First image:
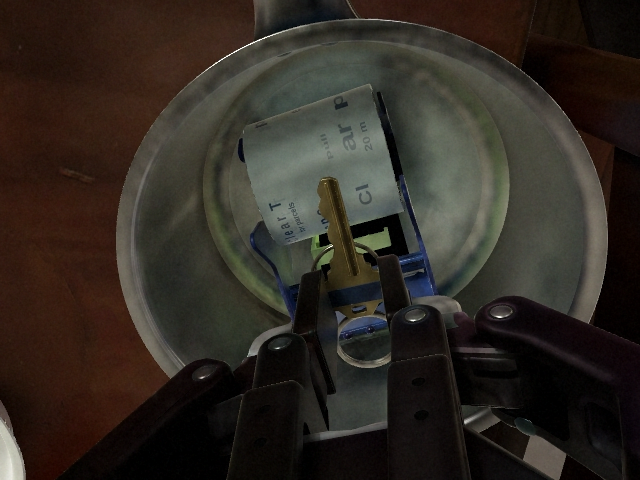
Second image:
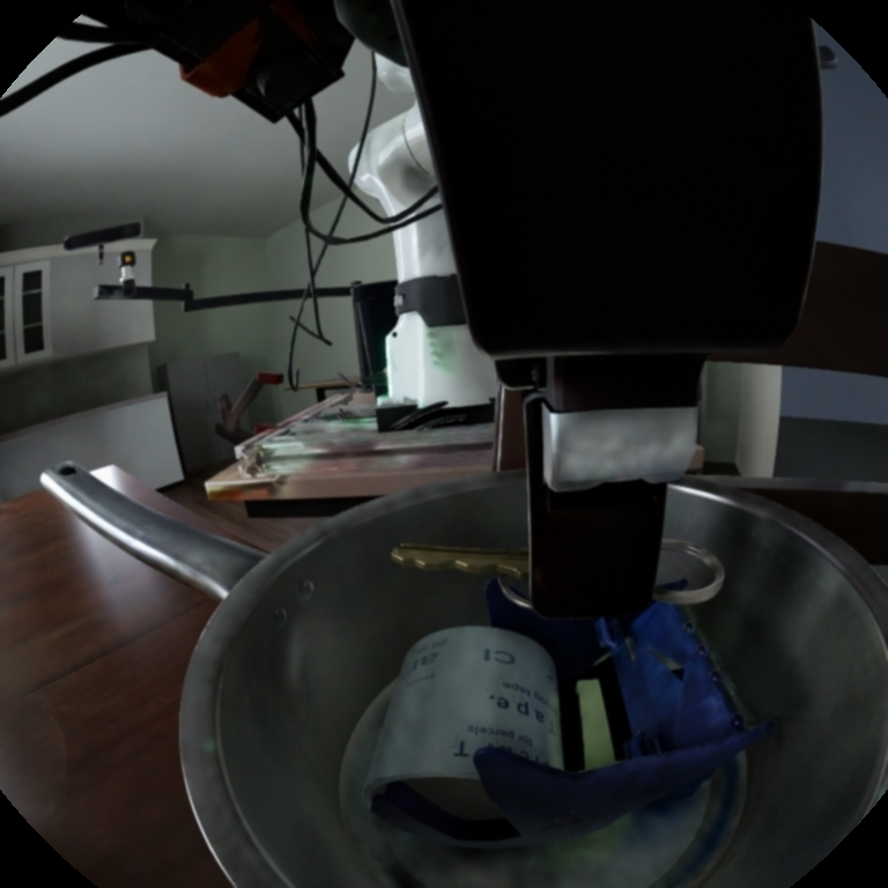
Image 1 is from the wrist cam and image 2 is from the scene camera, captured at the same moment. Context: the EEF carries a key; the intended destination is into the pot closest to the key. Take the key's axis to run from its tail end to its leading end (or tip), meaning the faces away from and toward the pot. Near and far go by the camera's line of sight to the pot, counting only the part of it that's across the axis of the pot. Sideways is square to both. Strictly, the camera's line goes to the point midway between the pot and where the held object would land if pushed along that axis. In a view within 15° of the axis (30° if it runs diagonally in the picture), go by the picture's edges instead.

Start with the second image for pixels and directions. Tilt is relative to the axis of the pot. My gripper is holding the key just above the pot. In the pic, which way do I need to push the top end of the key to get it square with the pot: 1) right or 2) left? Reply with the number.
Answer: 2
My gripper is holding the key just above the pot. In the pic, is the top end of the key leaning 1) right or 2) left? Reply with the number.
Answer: 1
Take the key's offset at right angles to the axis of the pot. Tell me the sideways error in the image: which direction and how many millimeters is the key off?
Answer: Right, 9 mm
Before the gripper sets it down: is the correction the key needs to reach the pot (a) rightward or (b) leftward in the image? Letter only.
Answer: b
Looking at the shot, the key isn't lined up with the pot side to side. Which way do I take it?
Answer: Left
